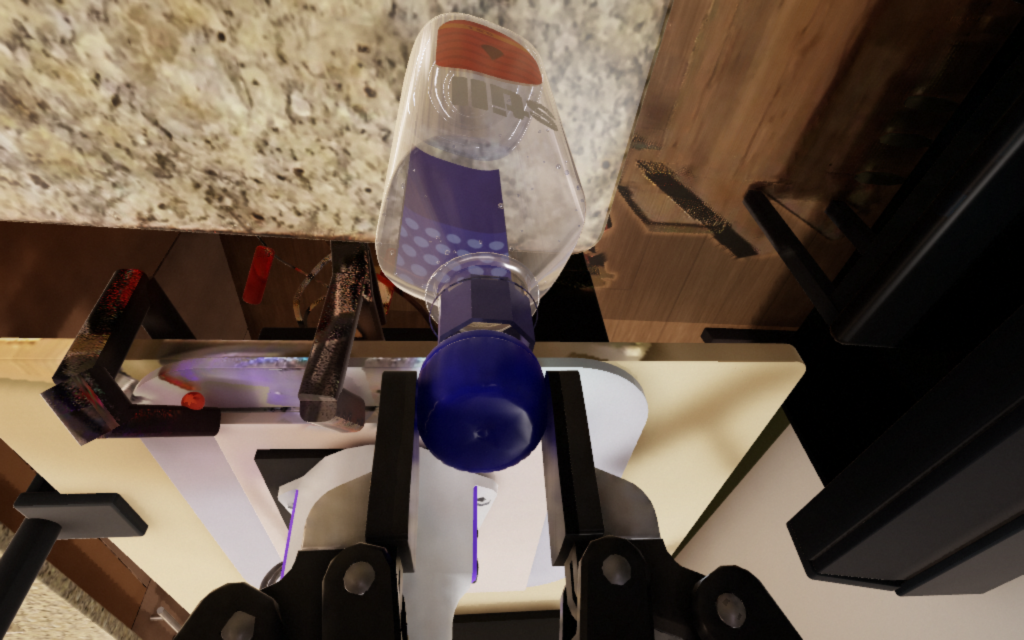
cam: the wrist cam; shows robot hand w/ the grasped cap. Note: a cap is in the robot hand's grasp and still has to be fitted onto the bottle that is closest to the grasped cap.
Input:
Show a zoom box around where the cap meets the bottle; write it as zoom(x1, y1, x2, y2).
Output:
zoom(370, 260, 590, 480)
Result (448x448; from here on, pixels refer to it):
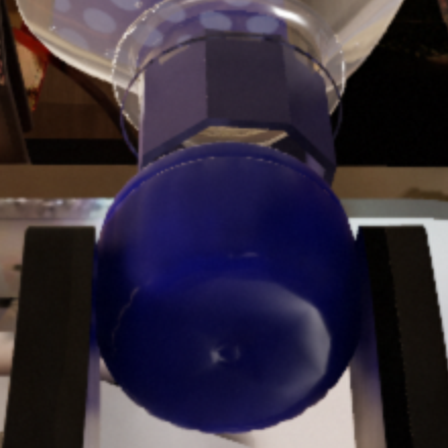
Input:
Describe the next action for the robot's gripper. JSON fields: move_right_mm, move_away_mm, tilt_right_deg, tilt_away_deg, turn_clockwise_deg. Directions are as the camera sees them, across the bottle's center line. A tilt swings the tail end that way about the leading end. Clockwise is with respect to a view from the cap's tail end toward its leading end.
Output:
{"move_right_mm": 1.6, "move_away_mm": -2.0, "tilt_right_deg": -1, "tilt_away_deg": 14, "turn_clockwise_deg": 0}
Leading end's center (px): [225, 241]
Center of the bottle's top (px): [235, 188]
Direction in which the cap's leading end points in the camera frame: [-0.09, -0.51, 0.86]
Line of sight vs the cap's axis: 37°
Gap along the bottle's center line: 7.0 mm
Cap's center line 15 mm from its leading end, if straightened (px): [229, 342]
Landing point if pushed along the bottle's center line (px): [223, 199]
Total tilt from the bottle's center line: 14°
